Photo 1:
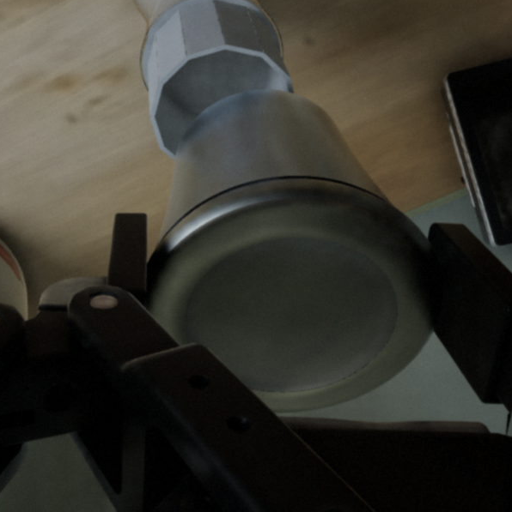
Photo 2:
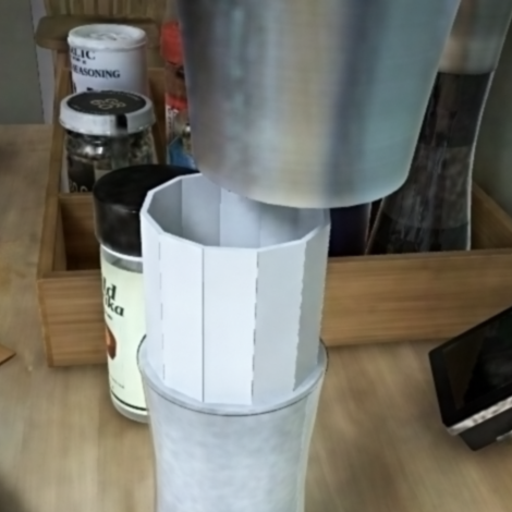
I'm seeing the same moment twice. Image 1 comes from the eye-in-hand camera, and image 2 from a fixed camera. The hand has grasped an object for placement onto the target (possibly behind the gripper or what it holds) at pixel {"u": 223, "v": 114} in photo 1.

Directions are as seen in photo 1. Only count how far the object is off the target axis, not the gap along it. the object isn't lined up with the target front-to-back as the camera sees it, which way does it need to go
forward, toward the camera
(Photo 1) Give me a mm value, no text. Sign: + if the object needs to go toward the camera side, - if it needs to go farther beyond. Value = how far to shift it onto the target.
13
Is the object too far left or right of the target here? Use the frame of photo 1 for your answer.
right
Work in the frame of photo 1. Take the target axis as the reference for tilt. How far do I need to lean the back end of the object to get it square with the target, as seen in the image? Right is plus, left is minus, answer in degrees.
2.5°
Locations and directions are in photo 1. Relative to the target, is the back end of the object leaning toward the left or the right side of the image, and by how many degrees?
Toward the left side, 2.5 degrees
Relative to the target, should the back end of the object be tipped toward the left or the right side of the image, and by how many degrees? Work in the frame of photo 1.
Toward the right side, 2.5 degrees
